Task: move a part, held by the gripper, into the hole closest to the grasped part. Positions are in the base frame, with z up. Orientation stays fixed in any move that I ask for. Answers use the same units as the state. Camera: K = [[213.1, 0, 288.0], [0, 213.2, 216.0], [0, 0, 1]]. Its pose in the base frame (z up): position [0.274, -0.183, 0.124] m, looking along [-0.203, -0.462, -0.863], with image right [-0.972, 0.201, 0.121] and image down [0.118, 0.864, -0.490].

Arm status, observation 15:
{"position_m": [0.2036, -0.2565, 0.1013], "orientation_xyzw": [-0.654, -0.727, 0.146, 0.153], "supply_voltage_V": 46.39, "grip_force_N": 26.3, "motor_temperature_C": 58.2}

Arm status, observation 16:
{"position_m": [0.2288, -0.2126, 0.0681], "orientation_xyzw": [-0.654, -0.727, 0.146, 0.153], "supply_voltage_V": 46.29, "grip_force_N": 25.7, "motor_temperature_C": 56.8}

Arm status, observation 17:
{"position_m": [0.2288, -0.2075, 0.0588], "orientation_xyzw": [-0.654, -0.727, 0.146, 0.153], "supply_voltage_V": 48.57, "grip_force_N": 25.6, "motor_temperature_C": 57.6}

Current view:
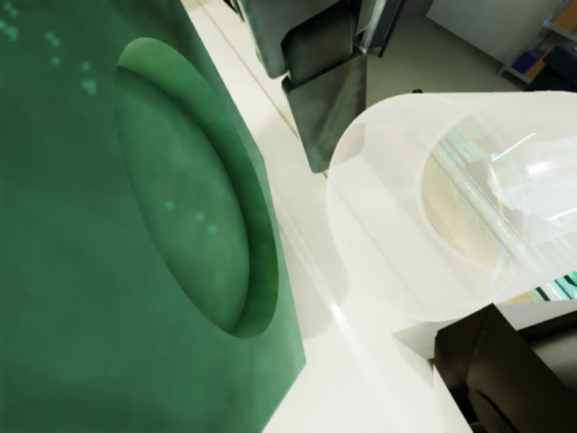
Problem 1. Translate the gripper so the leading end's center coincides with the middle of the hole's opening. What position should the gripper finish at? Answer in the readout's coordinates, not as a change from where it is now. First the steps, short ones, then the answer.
Now at [0.2288, -0.2075, 0.0588]
Move by [0.0386, -0.0093, 0.0029]
x: 0.2288 + 0.0386 = 0.2674
y: -0.2075 - 0.0093 = -0.2168
z: 0.0588 + 0.0029 = 0.0617
Answer: [0.2674, -0.2168, 0.0617]
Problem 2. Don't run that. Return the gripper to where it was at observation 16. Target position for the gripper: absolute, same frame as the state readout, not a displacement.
[0.2288, -0.2126, 0.0681]
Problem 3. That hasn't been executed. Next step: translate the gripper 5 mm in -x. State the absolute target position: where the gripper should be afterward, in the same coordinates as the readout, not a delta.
[0.2238, -0.2075, 0.0588]
